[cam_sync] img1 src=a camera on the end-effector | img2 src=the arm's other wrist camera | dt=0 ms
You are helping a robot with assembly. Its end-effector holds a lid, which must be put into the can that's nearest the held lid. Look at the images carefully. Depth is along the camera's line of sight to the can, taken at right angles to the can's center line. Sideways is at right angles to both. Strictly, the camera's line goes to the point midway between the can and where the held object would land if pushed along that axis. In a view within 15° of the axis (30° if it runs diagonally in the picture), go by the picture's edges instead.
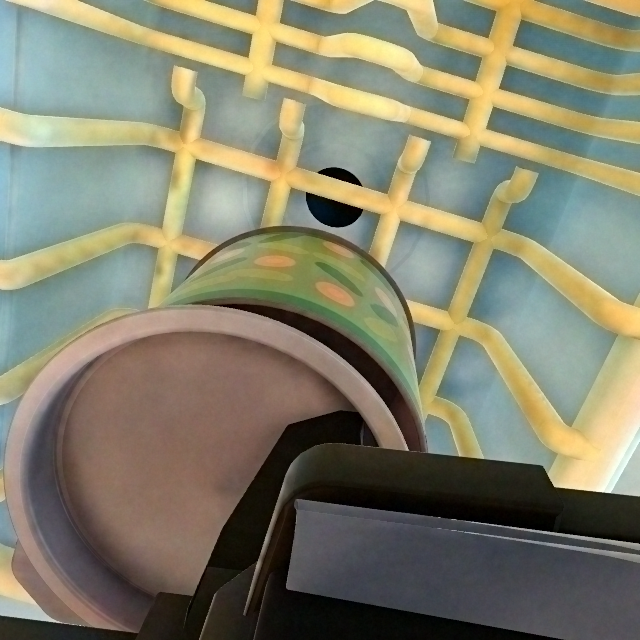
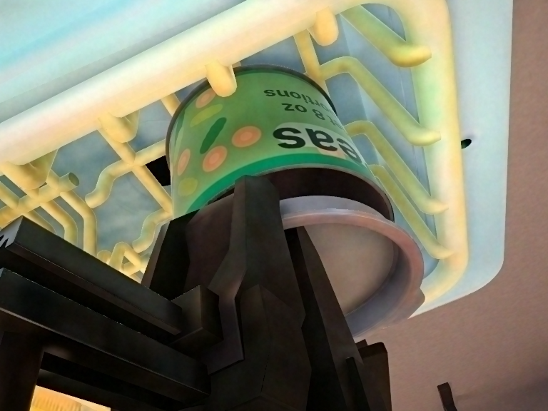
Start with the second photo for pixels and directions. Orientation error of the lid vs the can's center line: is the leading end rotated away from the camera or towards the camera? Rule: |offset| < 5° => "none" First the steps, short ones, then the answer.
If it were straight, the lid would be seen about 53° from end-on
It's seen about 53° from end-on
Its back end leans 53 - 53 = 0°
Answer: none
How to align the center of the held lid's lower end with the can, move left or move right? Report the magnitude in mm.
left, 1.1 mm
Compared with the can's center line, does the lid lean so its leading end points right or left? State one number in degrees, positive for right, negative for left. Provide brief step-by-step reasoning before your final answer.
Leading end at (298, 271)
10 mm back along its center line: (305, 300)
If it were straight, that would be at (307, 299)
The difference has a component of 2.4 px left
At about 3.69 px/mm, that's 2.4 / 3.69 = 0.7 mm
Its back end leans asin(0.7 / 10) = 4° that way, so its leading end points right
Answer: +4
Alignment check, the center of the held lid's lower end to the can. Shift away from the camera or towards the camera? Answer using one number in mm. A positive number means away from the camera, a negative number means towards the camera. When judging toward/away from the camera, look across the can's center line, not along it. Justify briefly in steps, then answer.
The second photo: leading end at (298, 271), can at (288, 253)
The first photo: leading end at (221, 472), can at (249, 464)
Let g be the gap along the axis, d the offset away from the second photo's camera, and s the offset to the right in the second photo
s ≈ 1.1 mm
In the second photo it looks 5.6 mm out along the axis: 0.77 g + 0.63 d = 5.6
In the first photo it looks -4.2 mm across the axis (right is positive): -1.0 d - 0.08 s = -4.2
Solving: g = 3.9 mm, d = 4.1 mm
Answer: -4.1
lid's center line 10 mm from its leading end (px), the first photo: (206, 506)
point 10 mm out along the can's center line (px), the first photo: (237, 499)
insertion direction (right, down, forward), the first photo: [0.09, -0.34, 0.94]
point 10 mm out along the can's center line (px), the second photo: (297, 281)
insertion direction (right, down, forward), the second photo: [-0.21, -0.66, 0.72]
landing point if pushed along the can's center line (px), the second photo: (295, 261)
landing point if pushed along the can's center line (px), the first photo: (226, 460)
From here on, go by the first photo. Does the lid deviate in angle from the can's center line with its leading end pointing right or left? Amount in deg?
0°
